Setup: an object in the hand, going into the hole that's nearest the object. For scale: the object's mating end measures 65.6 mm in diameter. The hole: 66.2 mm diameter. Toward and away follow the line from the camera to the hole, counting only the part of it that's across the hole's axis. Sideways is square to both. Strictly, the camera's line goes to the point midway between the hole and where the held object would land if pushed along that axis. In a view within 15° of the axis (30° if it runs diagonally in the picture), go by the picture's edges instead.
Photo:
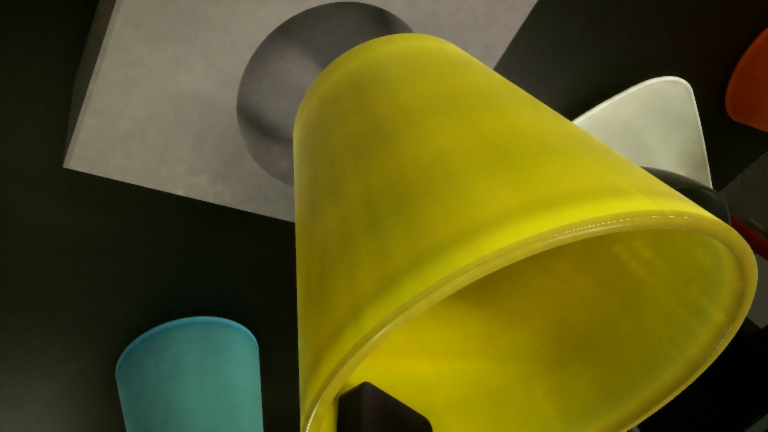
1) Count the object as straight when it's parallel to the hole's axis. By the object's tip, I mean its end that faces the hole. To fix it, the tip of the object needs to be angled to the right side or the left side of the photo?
It needs to be angled to the left side.
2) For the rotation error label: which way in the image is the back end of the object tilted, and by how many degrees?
Left, 6°
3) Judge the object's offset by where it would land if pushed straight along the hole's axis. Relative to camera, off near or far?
Near
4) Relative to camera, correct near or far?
Far
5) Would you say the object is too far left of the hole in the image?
No
